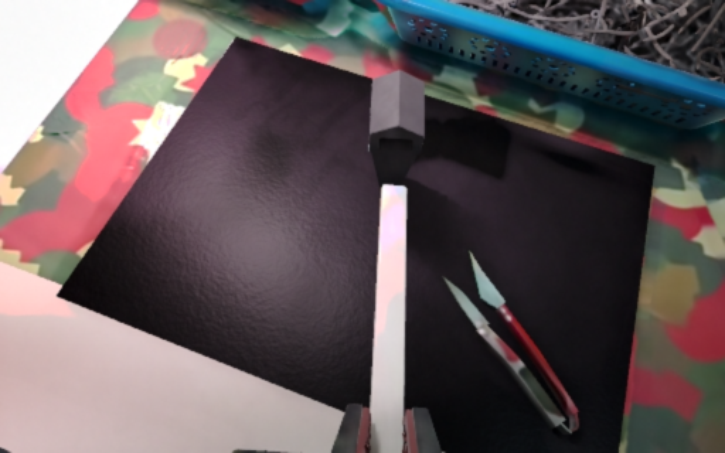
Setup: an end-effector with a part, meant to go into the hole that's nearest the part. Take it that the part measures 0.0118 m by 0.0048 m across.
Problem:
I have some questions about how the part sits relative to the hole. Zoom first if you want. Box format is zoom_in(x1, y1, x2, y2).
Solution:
zoom_in(310, 130, 480, 300)
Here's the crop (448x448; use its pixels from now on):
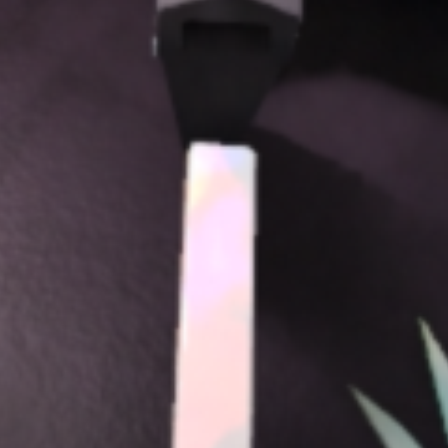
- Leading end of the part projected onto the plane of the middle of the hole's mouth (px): [223, 52]
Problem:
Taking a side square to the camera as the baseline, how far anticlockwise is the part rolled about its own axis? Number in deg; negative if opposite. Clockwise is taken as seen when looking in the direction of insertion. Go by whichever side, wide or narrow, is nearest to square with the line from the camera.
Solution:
-6
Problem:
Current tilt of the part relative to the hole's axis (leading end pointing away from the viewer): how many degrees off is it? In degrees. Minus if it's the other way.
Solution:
9
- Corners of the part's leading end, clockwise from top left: [189, 139], [256, 146], [252, 162], [187, 156]
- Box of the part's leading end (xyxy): [187, 139, 256, 162]
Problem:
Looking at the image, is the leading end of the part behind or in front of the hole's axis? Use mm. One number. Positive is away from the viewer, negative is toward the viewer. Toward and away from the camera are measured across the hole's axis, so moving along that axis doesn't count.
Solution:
4.8
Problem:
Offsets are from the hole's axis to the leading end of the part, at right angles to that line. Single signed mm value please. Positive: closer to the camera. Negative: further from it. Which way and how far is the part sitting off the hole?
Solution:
-4.8
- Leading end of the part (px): [221, 151]
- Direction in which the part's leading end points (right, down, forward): [0.06, -0.82, 0.57]
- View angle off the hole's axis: 55 degrees
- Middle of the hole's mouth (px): [226, 37]
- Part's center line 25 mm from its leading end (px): [217, 267]
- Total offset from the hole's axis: 4.8 mm
